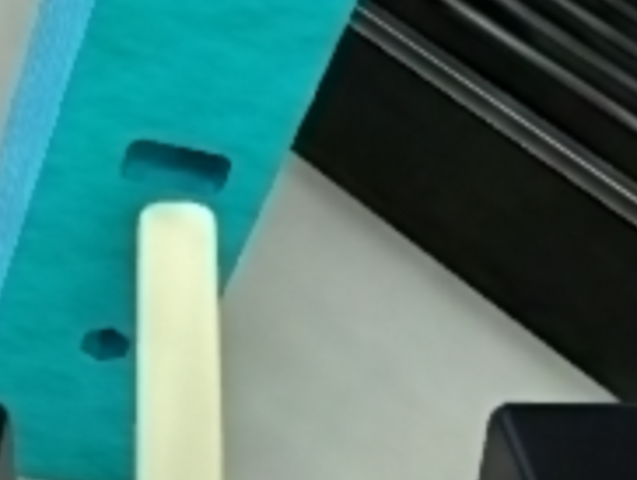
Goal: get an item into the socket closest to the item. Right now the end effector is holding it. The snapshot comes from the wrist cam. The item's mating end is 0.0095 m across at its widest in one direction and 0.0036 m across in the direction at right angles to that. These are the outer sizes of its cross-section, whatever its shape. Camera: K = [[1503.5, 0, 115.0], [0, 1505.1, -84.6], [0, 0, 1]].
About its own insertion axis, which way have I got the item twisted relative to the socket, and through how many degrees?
Counterclockwise, through 13.9 degrees.
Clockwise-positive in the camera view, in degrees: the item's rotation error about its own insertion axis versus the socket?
-13.9°
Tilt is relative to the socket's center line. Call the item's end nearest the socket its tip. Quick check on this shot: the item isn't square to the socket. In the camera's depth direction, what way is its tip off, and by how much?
Toward the camera, 17.7°
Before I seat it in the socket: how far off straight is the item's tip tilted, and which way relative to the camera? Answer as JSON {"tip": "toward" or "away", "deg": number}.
{"tip": "toward", "deg": 17.7}
